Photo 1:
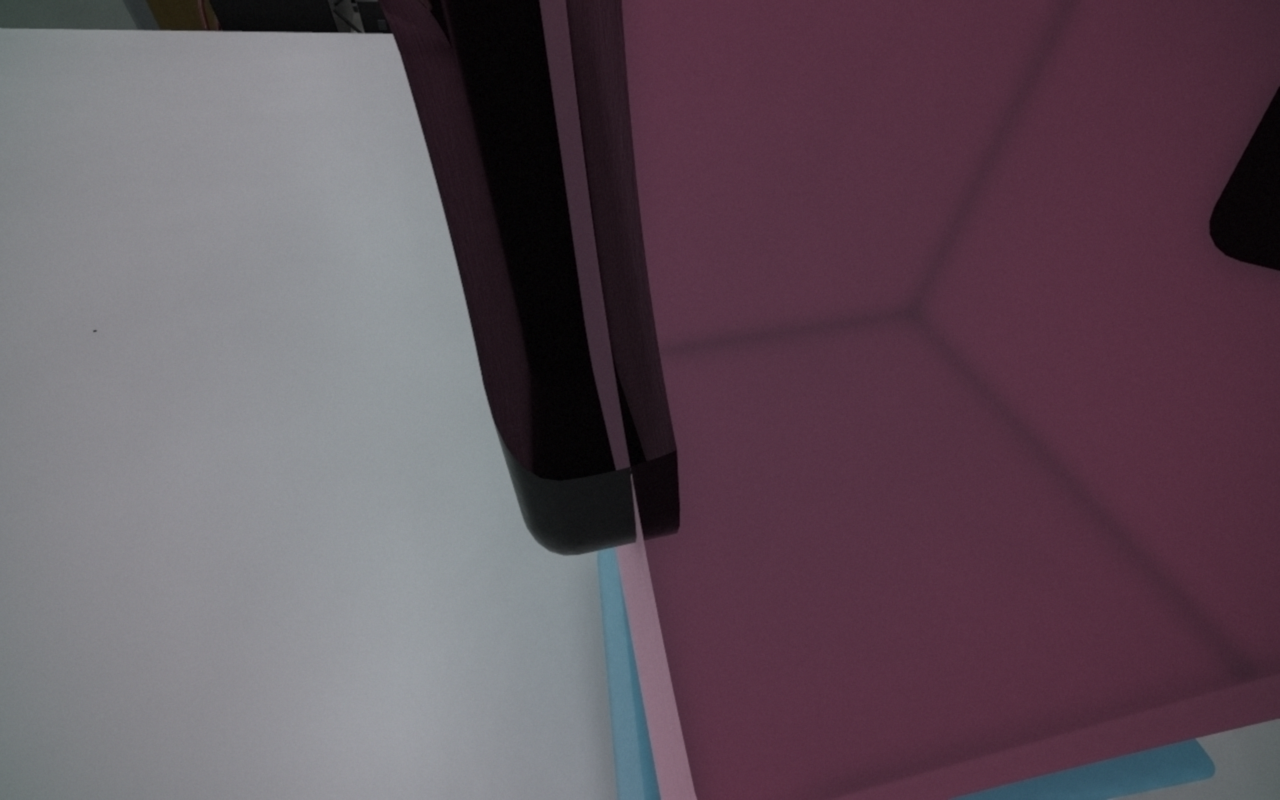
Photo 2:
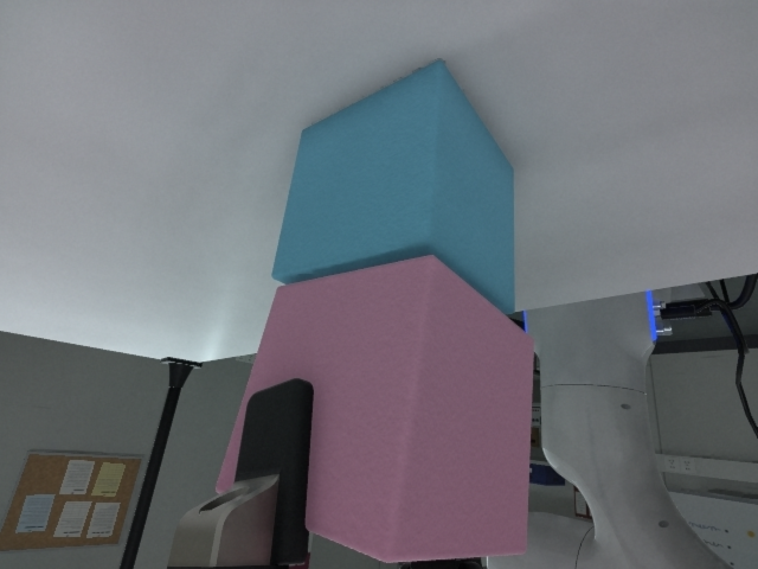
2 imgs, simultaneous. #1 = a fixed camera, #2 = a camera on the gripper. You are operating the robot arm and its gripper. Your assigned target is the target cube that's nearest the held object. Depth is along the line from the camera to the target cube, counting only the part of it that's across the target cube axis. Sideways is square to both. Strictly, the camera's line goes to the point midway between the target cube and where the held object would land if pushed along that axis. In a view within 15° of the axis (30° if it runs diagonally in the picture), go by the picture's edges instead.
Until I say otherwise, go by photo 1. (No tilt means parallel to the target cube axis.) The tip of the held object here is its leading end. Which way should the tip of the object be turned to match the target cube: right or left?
Left
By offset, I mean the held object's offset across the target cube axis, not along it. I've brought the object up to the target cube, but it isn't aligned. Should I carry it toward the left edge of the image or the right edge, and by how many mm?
The right edge, 4.0 mm
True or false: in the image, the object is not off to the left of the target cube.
False
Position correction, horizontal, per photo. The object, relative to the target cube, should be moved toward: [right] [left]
Right
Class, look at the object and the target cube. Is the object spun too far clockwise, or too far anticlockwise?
anticlockwise
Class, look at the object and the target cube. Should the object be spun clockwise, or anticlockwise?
clockwise
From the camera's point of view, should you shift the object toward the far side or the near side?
The near side
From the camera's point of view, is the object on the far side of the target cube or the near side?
The far side
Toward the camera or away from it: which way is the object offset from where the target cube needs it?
Away
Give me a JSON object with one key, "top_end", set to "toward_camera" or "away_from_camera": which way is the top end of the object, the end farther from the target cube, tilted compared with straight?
{"top_end": "toward_camera"}
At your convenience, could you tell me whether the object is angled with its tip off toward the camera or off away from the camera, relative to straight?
Away
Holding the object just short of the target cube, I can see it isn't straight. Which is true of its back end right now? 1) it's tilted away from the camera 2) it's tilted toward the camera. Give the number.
2
